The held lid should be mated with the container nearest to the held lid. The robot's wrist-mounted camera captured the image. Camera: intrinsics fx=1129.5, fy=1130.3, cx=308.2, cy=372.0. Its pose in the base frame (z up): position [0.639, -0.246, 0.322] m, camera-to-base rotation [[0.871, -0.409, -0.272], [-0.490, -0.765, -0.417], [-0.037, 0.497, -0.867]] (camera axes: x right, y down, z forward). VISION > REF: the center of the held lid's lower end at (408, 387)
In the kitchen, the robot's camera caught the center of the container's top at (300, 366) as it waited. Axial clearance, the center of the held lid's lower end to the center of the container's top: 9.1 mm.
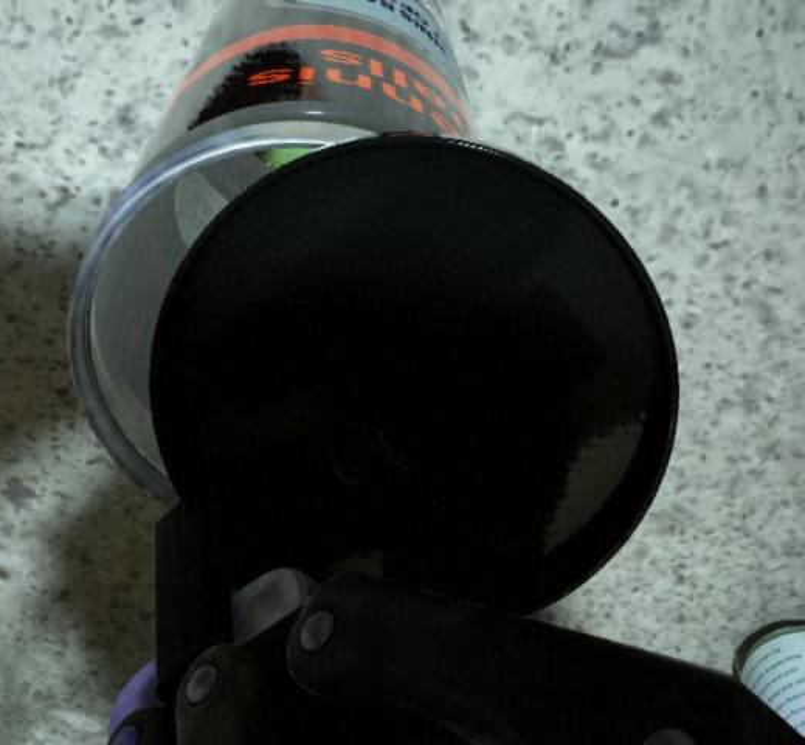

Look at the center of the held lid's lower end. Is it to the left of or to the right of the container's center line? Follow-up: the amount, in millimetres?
16.9 mm right
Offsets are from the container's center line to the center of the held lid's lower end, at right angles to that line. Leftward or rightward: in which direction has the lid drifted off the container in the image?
Rightward
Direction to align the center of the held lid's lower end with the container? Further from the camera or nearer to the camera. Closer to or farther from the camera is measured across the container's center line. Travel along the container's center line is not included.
further
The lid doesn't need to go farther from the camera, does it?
Yes, it does.
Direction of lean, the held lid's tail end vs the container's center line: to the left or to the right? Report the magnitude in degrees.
6° left
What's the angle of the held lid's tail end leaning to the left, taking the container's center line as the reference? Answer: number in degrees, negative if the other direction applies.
6
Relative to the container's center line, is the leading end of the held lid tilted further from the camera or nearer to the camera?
further
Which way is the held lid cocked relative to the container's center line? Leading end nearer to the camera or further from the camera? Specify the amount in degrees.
13° further
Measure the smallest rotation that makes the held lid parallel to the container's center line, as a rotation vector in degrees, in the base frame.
[14, -1, 0]
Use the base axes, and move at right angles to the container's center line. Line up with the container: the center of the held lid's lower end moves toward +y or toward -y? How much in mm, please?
6.6 mm +y
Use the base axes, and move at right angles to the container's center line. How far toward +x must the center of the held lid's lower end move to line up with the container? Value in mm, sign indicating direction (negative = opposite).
-15.6
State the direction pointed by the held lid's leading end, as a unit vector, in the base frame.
[-0.01, -0.24, -0.97]
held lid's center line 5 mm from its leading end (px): (406, 397)
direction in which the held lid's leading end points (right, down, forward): [0.14, -0.29, 0.95]
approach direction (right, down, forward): [0.04, -0.50, 0.87]
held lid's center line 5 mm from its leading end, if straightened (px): (409, 404)
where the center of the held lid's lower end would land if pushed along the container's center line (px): (406, 358)
